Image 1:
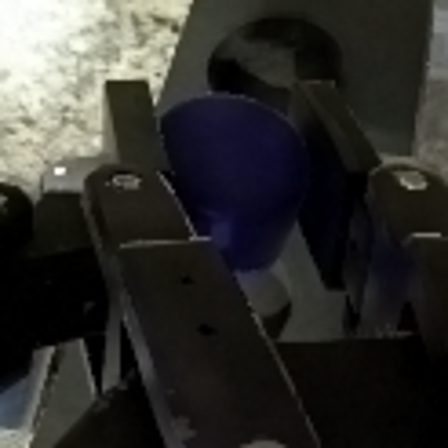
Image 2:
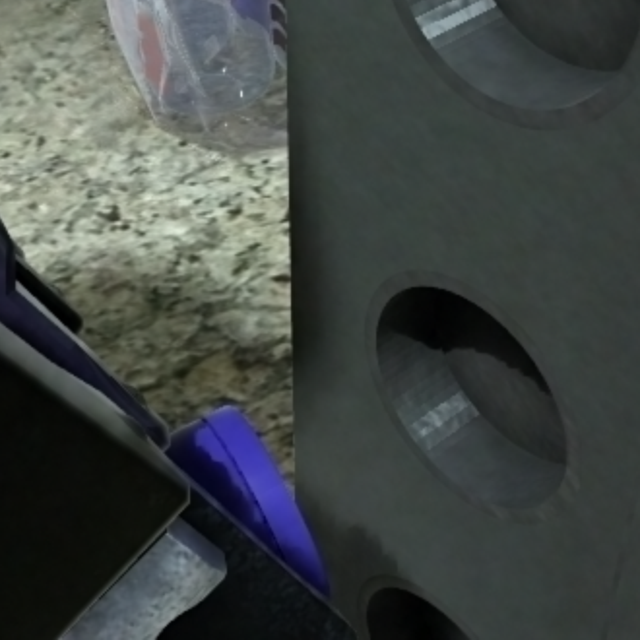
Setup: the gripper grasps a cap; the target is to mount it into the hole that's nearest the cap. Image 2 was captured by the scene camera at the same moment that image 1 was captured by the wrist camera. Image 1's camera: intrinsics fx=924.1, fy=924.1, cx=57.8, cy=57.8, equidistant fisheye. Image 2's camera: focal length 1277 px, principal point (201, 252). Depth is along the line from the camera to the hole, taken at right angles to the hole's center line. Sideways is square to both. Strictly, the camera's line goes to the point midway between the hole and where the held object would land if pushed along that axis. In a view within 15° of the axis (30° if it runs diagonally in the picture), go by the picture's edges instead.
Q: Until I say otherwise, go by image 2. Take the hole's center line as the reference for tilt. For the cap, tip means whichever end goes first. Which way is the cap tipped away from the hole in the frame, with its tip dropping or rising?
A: dropping
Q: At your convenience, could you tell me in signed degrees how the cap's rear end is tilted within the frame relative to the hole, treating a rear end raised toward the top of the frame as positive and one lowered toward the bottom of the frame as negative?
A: +7°
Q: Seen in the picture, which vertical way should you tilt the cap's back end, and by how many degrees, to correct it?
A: Down, 7°
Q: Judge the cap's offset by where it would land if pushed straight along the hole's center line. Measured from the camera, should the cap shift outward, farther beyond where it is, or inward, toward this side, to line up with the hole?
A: Inward
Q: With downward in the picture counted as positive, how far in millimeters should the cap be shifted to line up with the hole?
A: +2.3 mm
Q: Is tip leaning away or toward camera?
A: toward
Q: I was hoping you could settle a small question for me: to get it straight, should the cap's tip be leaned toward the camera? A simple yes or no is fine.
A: No
